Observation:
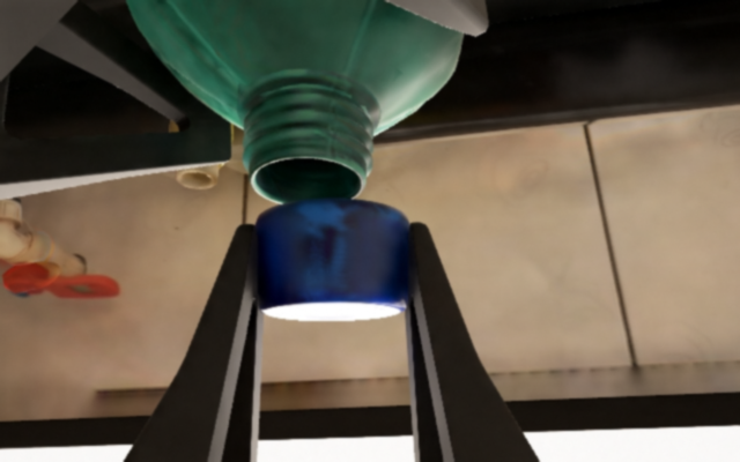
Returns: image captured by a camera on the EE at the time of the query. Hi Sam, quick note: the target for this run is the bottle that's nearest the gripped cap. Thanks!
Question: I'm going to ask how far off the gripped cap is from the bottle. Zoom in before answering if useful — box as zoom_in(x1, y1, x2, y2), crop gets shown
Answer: zoom_in(220, 110, 520, 410)
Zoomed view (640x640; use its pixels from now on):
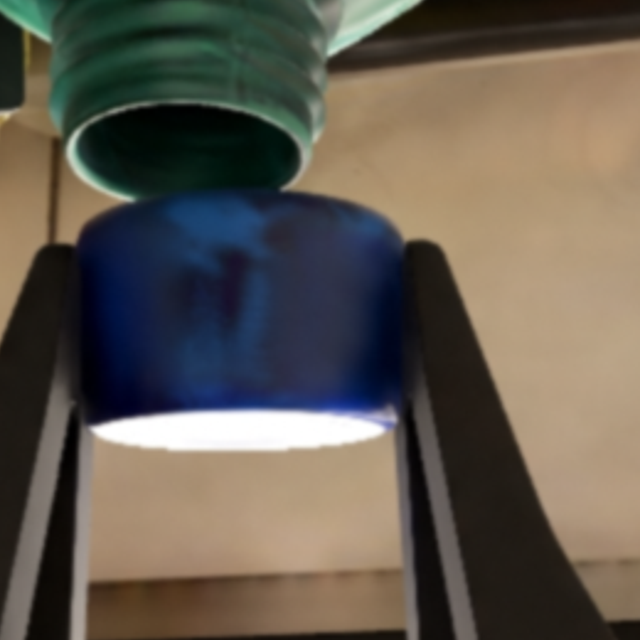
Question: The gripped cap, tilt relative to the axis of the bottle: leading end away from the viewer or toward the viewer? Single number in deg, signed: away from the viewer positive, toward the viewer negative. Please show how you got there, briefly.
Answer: If it were straight, the gripped cap would be seen about 67° from end-on
It's seen about 73° from end-on
Its rear end leans 73 - 67 = 6° away from the viewer, so its leading end points toward the viewer
Answer: -6
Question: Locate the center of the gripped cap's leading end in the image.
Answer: (242, 241)
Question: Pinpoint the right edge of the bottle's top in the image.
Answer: (312, 162)
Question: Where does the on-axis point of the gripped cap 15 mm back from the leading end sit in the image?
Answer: (242, 381)
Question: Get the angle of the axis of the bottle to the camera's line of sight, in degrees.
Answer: 63
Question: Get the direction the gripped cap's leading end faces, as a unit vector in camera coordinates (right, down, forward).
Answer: [-0.02, -0.96, 0.28]
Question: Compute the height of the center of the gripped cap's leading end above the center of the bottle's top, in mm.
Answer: 9.9
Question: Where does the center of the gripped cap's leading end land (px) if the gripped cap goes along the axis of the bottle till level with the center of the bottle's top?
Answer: (242, 158)
